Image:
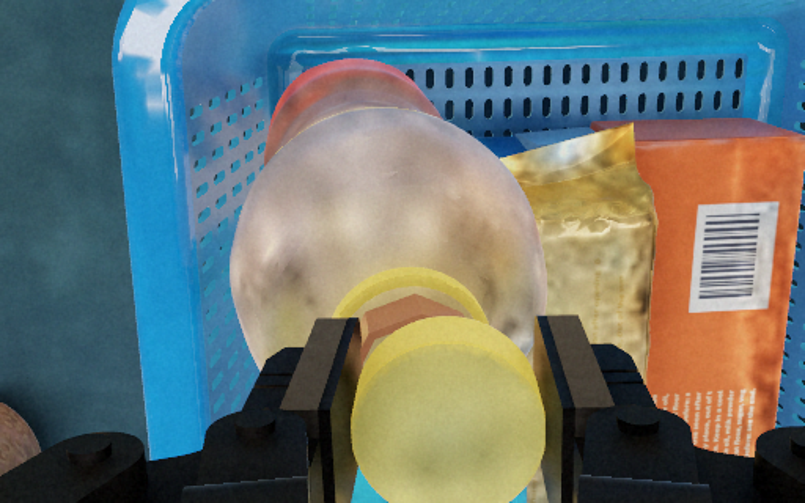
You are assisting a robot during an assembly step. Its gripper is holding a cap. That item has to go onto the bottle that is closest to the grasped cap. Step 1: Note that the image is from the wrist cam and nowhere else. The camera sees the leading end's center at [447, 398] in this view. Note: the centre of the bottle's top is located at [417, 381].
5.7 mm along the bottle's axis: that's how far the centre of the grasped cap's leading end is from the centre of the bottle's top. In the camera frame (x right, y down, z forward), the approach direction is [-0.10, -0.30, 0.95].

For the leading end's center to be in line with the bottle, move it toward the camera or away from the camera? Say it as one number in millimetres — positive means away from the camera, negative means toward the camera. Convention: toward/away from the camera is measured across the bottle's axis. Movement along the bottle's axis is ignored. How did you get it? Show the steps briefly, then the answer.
Leading end at [447, 398], bottle at [417, 381]
Gap along the axis ≈ 5.7 mm
Pushed straight on, it lands at [442, 383]
Its miss has a component of 8.9 px away from the camera
Scale that way ≈ 5.42 px/mm
Offset = 8.9 / 5.42 = 1.6 mm
So: -1.6
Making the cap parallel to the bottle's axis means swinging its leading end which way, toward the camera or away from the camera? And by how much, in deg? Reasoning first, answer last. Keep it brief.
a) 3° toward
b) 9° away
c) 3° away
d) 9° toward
If it were straight, the cap would be seen about 27° from end-on
It's seen about 24° from end-on
Its rear end leans 27 - 24 = 3° toward the camera, so its leading end points away from the camera
So: a
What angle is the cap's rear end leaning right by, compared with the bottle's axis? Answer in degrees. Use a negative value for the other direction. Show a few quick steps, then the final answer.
Leading end at [447, 398]
10 mm back along its center line: [448, 426]
If it were straight, that would be at [456, 428]
The difference has a component of 7.7 px left
At about 6.58 px/mm, that's 7.7 / 6.58 = 1.2 mm
Its rear end leans asin(1.2 / 10) = 7° that way, so its leading end points right
So: -7
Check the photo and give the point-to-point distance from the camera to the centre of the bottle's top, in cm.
16.2 cm
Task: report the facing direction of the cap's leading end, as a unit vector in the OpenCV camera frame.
[0.03, -0.27, 0.96]
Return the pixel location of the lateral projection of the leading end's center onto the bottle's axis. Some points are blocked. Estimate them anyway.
[421, 396]
